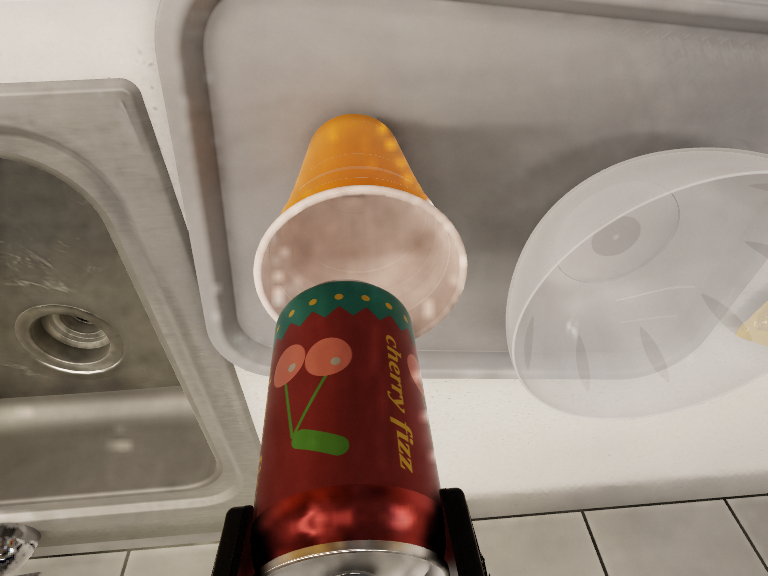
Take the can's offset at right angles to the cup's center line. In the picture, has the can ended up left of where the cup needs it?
Yes
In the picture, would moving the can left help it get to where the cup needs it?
No
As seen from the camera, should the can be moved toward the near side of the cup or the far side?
near
